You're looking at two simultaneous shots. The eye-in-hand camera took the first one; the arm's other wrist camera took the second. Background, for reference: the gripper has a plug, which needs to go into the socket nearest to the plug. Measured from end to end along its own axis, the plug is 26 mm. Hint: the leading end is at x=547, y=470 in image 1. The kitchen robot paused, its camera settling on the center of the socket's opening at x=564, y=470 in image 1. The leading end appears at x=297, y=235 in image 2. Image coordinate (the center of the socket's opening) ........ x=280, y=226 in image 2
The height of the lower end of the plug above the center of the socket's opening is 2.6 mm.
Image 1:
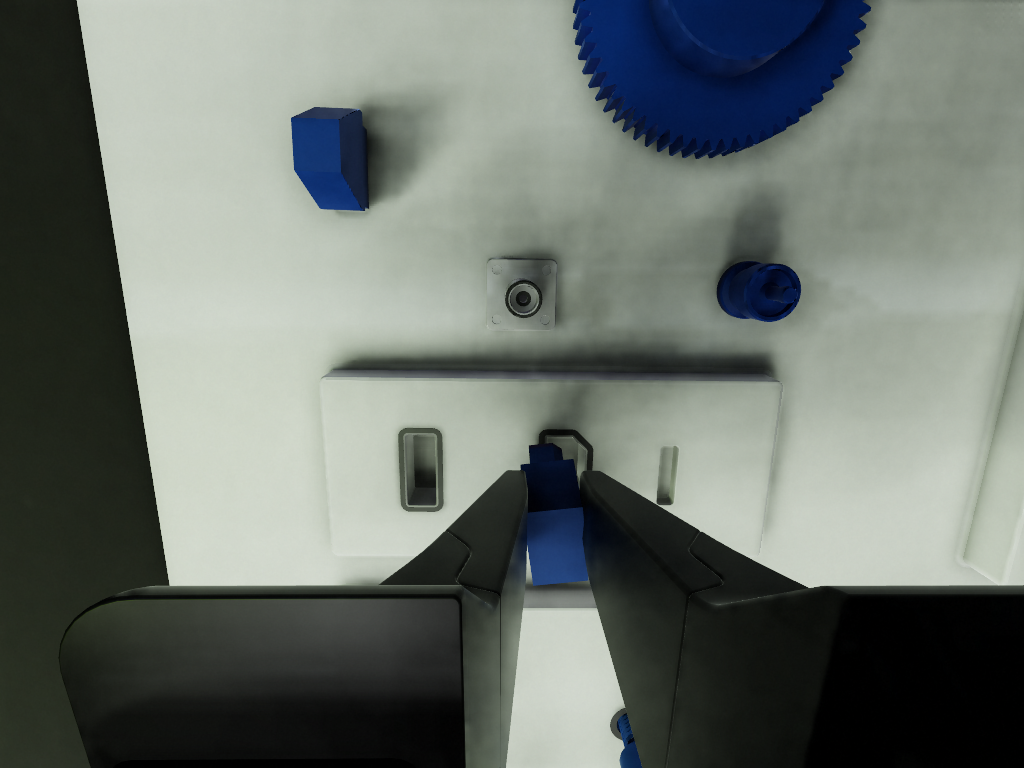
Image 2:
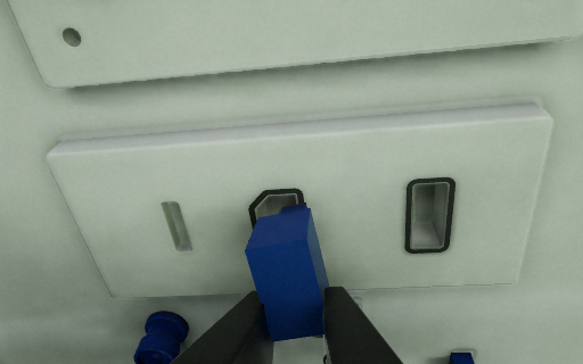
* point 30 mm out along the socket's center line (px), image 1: x=581, y=529
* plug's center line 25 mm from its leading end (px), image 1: x=556, y=544
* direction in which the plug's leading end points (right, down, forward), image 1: [-0.01, -0.47, 0.88]
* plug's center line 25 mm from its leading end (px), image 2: x=289, y=289
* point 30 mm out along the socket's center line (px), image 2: x=268, y=321
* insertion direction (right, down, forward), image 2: [0.06, -0.54, 0.84]
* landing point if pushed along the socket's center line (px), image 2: x=298, y=229
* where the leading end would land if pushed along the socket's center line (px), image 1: x=546, y=466

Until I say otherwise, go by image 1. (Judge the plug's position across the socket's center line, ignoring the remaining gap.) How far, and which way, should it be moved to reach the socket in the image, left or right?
4 mm right

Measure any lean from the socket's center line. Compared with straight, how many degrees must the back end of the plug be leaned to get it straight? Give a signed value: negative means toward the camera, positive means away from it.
-14°

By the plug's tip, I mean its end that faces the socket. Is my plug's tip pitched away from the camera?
No.

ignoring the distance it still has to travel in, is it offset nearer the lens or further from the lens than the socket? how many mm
nearer the lens, 2 mm

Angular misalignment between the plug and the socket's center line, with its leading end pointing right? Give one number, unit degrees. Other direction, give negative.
4

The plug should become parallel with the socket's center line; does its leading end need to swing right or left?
left

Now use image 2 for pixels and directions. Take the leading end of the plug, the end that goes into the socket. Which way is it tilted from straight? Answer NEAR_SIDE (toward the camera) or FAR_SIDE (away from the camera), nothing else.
FAR_SIDE

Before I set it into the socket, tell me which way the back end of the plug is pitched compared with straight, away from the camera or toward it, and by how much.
Toward the camera by 15°

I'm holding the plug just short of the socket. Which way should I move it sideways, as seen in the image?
Left.

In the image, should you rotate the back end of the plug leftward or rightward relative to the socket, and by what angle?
Rightward, 3°
